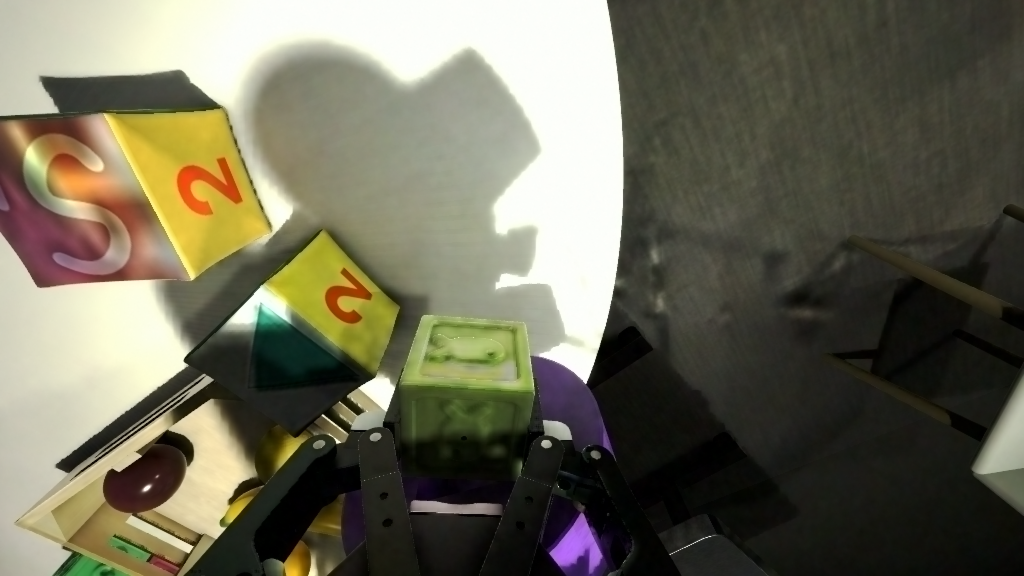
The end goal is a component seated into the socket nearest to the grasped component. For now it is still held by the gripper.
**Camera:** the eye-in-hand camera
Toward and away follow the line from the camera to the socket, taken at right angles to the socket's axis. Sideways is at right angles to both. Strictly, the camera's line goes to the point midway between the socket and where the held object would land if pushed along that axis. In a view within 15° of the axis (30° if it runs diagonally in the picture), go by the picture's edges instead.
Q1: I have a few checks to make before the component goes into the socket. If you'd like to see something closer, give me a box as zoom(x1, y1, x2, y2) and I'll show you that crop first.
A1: zoom(270, 286, 560, 576)
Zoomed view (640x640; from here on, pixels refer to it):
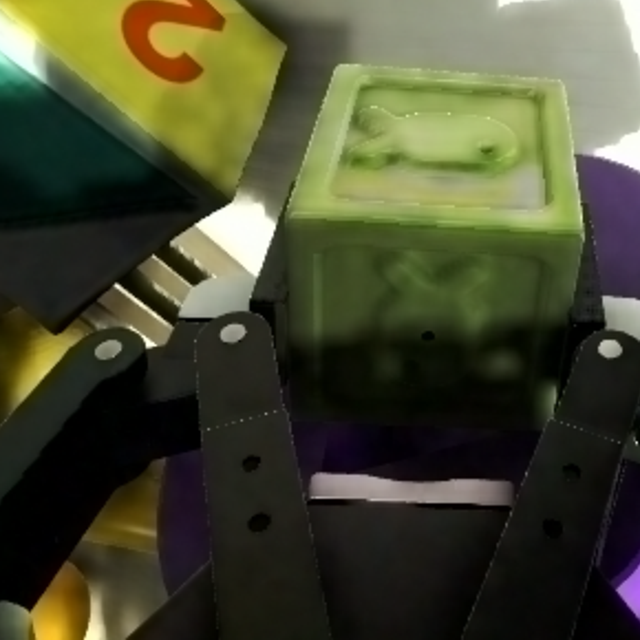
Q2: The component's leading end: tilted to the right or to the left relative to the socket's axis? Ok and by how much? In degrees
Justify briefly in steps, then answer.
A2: Leading end at [430, 326]
50 mm back along its center line: [443, 152]
If it were straight, that would be at [338, 167]
The difference has a component of 97.5 px to the right
At about 4.95 px/mm, that's 97.5 / 4.95 = 19.7 mm
Its back end leans asin(19.7 / 50) = 23° that way, so its leading end points to the left
Answer: 23° left
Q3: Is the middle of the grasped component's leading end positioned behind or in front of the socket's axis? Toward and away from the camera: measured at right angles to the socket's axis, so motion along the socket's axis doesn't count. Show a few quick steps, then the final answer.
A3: Leading end at [430, 326], socket at [439, 349]
Gap along the axis ≈ 14.8 mm
Pushed straight in, it lands at [454, 367]
Its miss has a component of 23.5 px toward the viewer
Scale that way ≈ 2.98 px/mm
Offset = 23.5 / 2.98 = 7.9 mm
Answer: In front
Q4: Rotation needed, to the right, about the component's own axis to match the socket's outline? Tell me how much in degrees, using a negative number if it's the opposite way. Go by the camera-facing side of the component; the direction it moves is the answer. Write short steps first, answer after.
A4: Across its leading end, its midline runs from [314, 320] to [544, 332]
Matched to the socket, that would run from [314, 321] to [544, 332]
So it's rolled about 0°
Answer: 0
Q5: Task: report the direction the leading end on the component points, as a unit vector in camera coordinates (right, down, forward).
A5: [-0.11, 0.89, 0.44]
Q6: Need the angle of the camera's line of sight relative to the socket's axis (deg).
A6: 46
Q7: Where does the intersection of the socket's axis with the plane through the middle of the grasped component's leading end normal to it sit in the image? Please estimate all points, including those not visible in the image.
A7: [415, 309]
